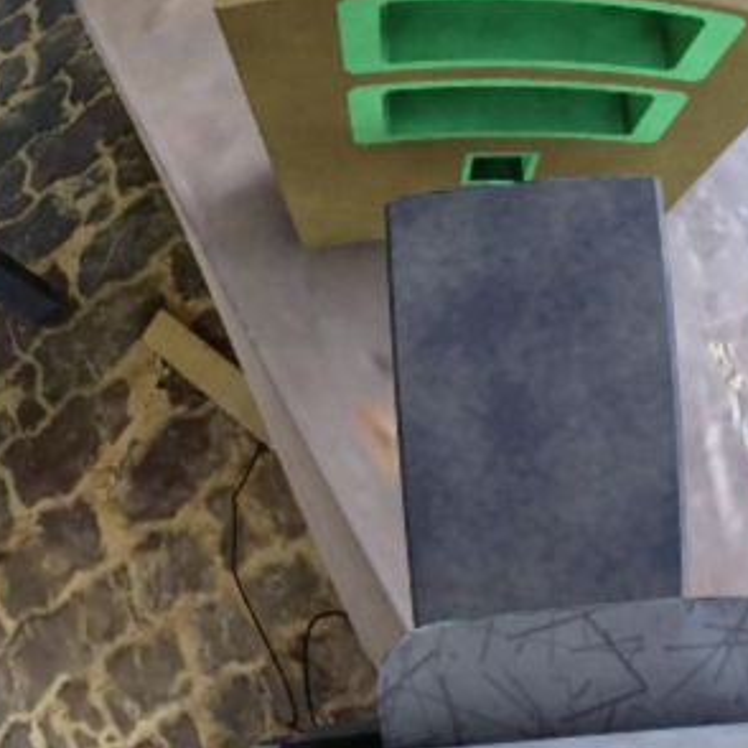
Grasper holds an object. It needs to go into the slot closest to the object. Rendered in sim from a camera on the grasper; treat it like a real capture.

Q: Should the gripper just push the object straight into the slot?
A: No. Roll the object 14 deg clockwise, as seen from its back end. Then slide it straight in.
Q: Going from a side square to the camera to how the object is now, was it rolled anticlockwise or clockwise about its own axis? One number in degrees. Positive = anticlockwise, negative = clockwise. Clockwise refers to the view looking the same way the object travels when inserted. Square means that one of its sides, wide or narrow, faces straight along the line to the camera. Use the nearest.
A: 4
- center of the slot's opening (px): (516, 109)
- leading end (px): (524, 196)
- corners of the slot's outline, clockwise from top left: (381, 90), (657, 95), (630, 136), (383, 137)
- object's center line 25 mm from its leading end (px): (531, 294)
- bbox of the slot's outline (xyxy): [381, 90, 657, 137]
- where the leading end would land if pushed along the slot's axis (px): (515, 110)
